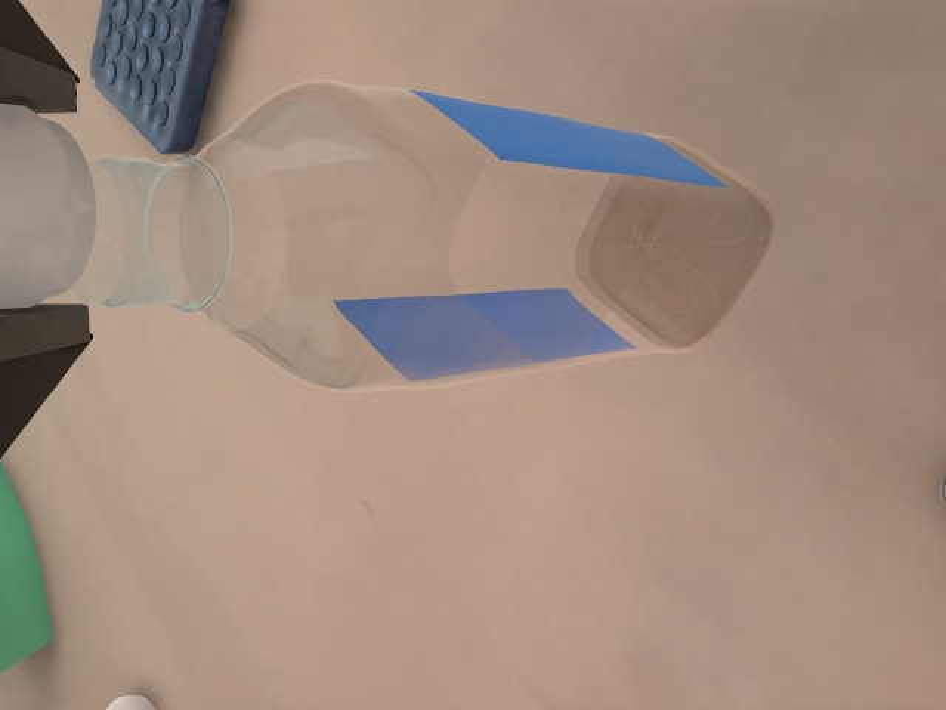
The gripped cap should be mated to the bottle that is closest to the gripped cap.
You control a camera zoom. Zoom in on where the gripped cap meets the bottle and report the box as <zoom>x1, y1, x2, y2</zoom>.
<zoom>0, 30, 400, 430</zoom>
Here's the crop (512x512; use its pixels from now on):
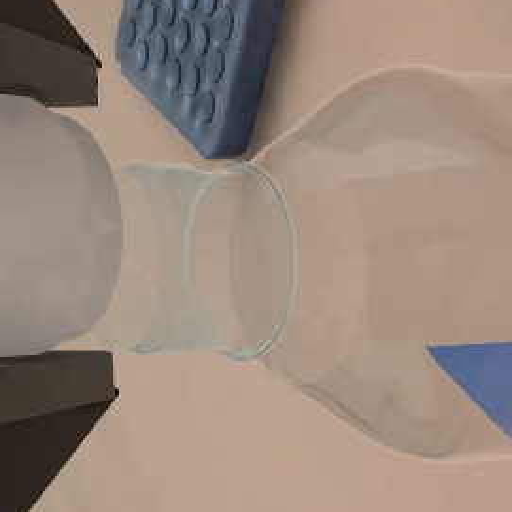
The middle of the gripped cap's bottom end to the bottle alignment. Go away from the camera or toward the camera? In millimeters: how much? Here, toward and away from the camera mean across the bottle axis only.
away, 0.1 mm
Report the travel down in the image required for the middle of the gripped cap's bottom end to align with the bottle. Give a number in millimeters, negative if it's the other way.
3.9
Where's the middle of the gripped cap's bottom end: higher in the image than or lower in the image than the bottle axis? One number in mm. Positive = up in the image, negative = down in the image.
3.9
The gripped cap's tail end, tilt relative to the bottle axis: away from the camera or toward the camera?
toward
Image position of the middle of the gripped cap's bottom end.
(58, 229)
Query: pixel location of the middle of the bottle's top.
(129, 260)
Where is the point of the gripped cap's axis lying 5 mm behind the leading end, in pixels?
(20, 227)
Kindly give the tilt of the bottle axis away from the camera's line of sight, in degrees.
64°
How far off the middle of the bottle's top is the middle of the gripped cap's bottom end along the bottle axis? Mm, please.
9.4 mm
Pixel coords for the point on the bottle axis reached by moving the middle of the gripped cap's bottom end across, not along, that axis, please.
(59, 259)
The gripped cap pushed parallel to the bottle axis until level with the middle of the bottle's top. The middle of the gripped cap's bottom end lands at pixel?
(129, 231)
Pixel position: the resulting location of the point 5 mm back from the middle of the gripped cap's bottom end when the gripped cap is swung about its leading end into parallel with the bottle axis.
(17, 227)
